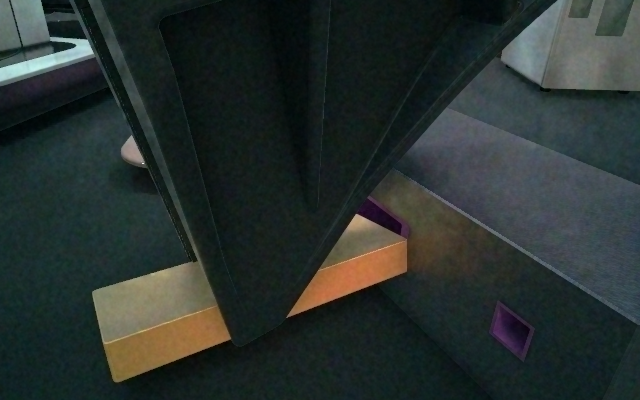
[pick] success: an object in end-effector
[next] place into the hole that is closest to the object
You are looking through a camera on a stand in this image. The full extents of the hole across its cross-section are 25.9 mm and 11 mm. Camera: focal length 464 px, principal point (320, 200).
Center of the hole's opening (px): (372, 219)
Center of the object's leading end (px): (380, 240)
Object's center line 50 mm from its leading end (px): (214, 296)
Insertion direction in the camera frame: [0.87, -0.22, 0.44]
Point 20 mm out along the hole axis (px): (313, 236)
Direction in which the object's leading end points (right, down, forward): [0.86, -0.23, 0.45]
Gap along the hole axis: 0.8 mm
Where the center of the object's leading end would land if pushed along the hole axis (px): (383, 239)
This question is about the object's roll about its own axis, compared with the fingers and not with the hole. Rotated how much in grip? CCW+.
+10.9°
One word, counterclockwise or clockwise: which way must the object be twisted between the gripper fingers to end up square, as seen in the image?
clockwise
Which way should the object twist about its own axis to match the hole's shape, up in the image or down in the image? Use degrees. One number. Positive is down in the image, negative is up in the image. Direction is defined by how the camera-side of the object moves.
10.5
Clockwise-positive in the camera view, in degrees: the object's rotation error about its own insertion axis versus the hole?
-10.5°
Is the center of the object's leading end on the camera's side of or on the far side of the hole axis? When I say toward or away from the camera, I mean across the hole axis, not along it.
Camera's side
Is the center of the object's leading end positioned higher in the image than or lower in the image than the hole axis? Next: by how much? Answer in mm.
Lower, 6.5 mm
